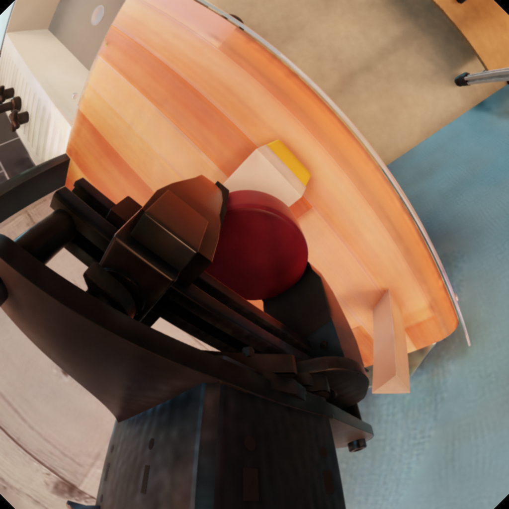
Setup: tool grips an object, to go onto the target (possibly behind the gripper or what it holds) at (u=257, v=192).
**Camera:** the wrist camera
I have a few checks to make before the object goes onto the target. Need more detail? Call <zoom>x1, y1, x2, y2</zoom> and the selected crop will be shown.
<zoom>180, 90, 380, 290</zoom>
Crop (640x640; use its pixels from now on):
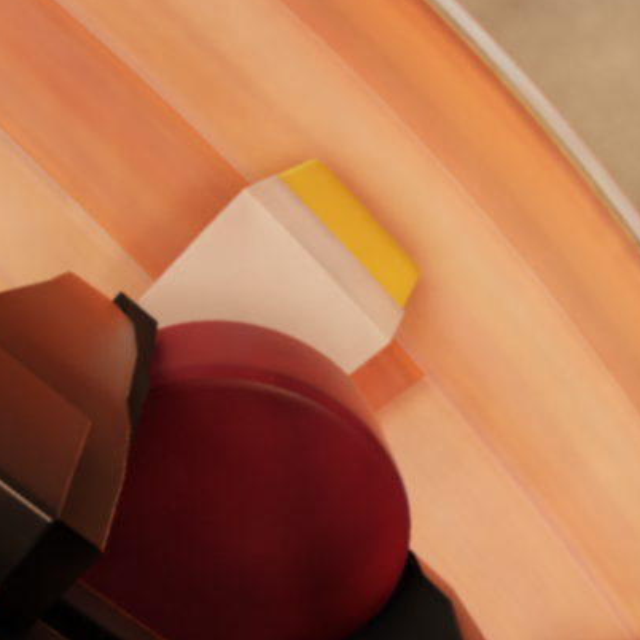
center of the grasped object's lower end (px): (220, 472)
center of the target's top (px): (248, 329)
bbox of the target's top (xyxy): [119, 186, 392, 455]
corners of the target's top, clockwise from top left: (244, 186), (392, 343), (251, 455), (119, 319)
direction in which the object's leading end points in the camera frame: [0.05, -0.58, 0.81]
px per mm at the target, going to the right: 6.7

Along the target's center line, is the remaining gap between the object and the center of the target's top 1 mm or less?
no
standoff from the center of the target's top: 22.6 mm
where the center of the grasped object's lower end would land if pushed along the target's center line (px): (274, 398)

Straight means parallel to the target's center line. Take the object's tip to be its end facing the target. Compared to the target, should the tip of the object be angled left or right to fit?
Right.

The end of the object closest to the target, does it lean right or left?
It leans left.

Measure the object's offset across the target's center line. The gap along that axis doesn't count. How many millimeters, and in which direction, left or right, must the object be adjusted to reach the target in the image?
4.2 mm, left

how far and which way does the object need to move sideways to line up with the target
4.2 mm left

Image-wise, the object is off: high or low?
Low

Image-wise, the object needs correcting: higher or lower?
Higher
